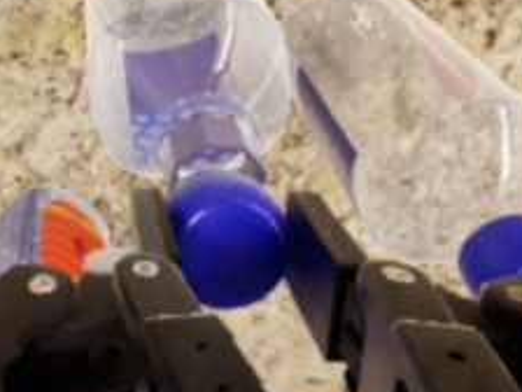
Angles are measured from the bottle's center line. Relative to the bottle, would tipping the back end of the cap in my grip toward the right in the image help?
No
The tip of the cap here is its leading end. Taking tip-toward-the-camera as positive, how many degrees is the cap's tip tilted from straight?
-20 degrees
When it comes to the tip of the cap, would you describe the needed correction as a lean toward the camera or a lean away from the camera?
Toward
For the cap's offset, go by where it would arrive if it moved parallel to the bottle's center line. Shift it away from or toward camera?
Toward
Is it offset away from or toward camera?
Away
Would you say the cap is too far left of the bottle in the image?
Yes
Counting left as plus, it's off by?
4 mm
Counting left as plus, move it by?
-4 mm
